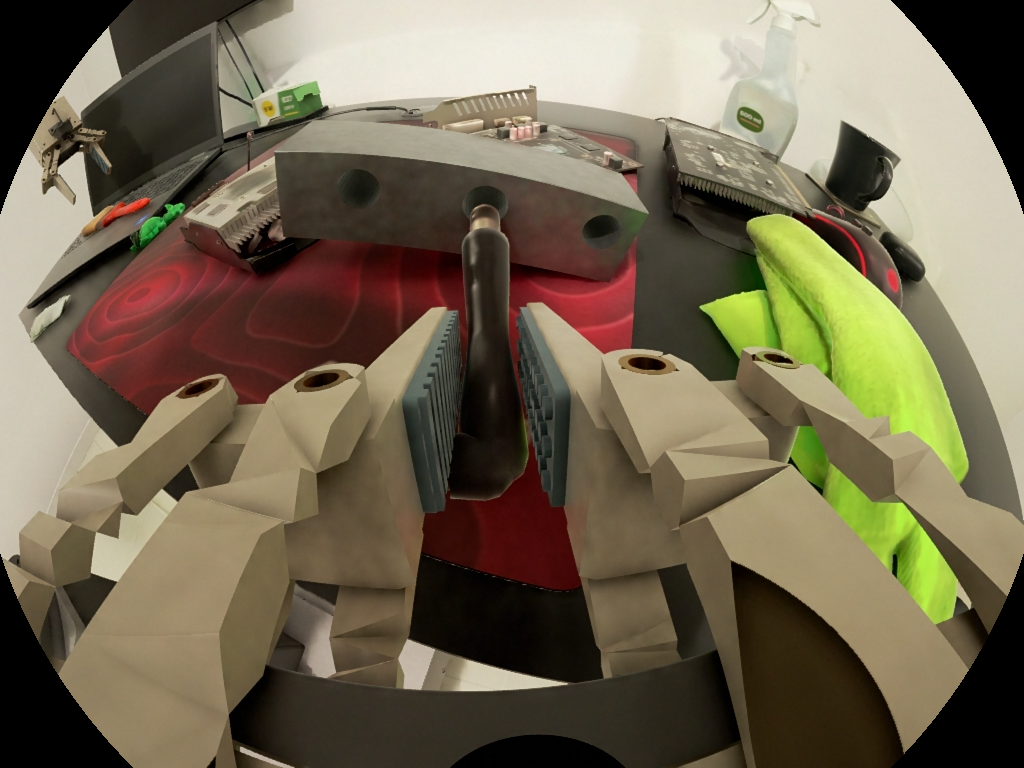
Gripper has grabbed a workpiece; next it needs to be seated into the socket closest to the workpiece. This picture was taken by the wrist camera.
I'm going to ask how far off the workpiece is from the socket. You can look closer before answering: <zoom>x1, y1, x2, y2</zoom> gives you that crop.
<zoom>390, 140, 550, 300</zoom>
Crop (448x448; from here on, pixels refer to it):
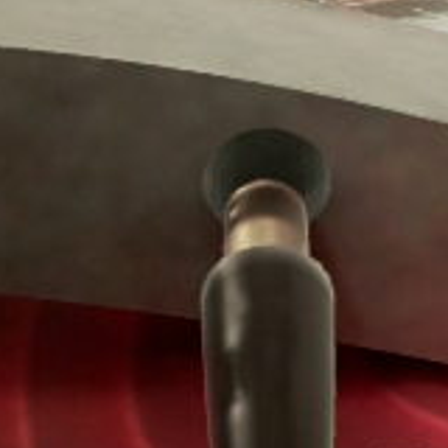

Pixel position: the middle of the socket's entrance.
(267, 183)

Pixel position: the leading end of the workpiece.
(265, 207)

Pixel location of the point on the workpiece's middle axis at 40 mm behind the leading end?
(266, 383)

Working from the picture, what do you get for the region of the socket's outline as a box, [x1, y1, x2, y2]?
[202, 127, 330, 237]

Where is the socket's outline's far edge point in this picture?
(267, 237)

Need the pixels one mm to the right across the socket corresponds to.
7.2

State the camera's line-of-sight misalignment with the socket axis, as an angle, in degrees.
28°

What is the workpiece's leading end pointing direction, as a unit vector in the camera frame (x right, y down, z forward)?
[-0.06, -0.82, 0.57]

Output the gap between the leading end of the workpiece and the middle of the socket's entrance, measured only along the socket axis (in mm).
1.9 mm

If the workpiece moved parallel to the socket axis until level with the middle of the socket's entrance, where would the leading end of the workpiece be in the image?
(265, 201)

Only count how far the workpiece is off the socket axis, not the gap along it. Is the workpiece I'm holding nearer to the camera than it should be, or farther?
It's farther than it should be.
